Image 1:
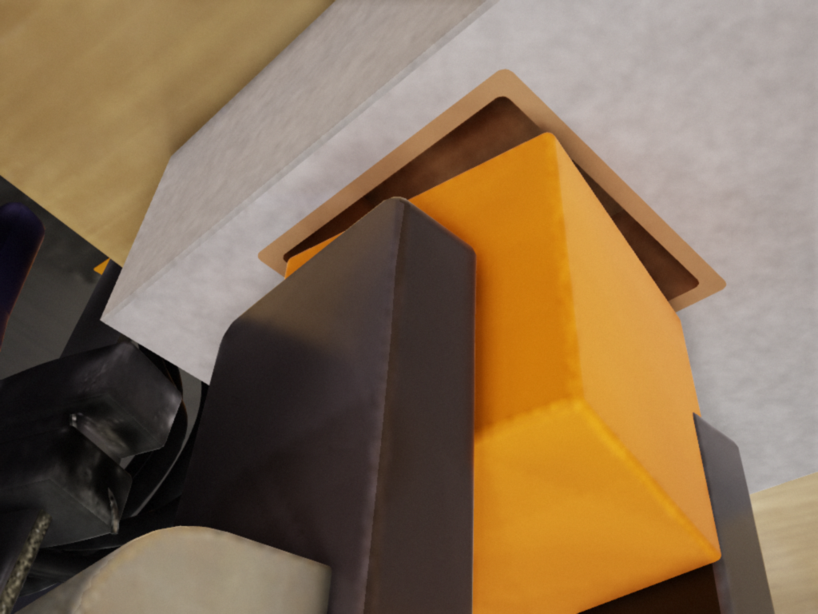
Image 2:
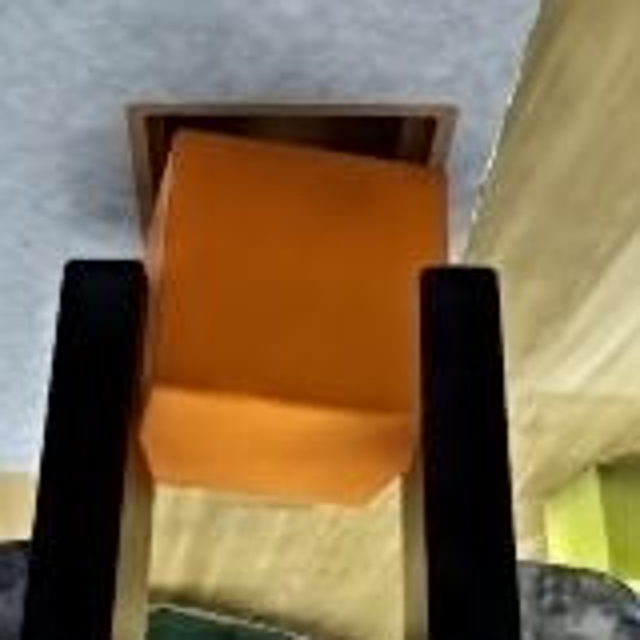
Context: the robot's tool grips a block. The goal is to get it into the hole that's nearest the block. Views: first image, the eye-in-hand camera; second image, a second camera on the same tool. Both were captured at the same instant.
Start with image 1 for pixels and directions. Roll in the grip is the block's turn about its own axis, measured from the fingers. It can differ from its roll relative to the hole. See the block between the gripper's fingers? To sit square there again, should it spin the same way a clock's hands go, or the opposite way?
It should spin the opposite way to a clock's hands, by 13°.
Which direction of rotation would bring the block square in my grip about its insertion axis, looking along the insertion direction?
Counterclockwise
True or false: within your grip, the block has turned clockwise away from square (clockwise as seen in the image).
True
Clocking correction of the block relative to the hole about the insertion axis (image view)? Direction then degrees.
CCW 11 deg
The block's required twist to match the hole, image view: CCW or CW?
CCW
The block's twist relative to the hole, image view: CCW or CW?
CW
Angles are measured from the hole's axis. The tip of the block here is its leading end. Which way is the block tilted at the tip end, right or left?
Left
